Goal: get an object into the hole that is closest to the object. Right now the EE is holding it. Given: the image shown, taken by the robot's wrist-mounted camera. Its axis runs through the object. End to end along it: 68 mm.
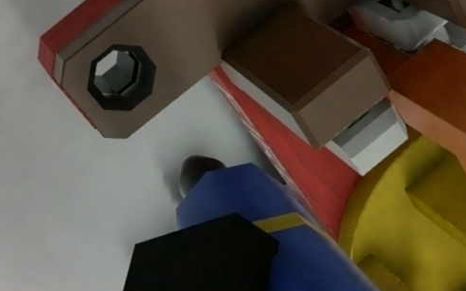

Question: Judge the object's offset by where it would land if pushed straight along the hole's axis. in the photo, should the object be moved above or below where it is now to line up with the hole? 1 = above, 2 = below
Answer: 1
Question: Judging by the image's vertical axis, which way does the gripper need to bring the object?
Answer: Up
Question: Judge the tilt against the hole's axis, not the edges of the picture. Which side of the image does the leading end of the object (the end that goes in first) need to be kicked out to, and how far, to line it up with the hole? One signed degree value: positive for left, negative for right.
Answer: 2°
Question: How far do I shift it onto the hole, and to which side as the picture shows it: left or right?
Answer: 4.5 mm to the left
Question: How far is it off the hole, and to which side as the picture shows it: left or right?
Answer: 4.5 mm to the right
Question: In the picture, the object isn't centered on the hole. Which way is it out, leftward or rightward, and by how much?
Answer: Rightward, 4.5 mm
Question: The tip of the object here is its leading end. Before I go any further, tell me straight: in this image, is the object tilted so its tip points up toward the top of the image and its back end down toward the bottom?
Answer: Yes
